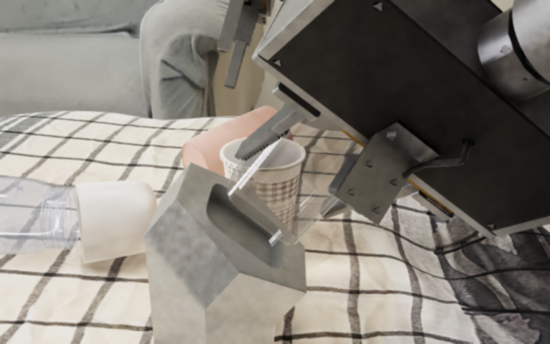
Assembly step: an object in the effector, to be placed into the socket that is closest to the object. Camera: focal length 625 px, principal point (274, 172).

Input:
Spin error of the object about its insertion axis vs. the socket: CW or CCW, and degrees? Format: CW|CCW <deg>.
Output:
CW 3
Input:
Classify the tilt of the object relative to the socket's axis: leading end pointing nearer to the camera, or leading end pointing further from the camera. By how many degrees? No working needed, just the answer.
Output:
1° nearer
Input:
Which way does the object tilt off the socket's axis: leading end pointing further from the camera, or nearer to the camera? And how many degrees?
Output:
1° nearer
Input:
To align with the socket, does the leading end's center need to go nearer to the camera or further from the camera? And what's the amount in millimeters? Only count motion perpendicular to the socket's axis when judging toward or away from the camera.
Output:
0.8 mm nearer
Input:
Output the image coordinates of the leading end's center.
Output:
(262, 208)
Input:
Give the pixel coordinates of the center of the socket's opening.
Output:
(246, 224)
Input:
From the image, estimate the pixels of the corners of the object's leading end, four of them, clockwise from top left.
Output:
(233, 168), (295, 216), (293, 251), (222, 198)
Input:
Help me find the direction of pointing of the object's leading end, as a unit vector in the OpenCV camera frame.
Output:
[-0.63, 0.72, 0.29]
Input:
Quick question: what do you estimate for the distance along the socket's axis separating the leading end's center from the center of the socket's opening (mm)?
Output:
15.9
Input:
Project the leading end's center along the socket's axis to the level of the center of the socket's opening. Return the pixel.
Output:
(247, 224)
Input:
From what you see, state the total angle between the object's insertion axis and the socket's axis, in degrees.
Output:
1
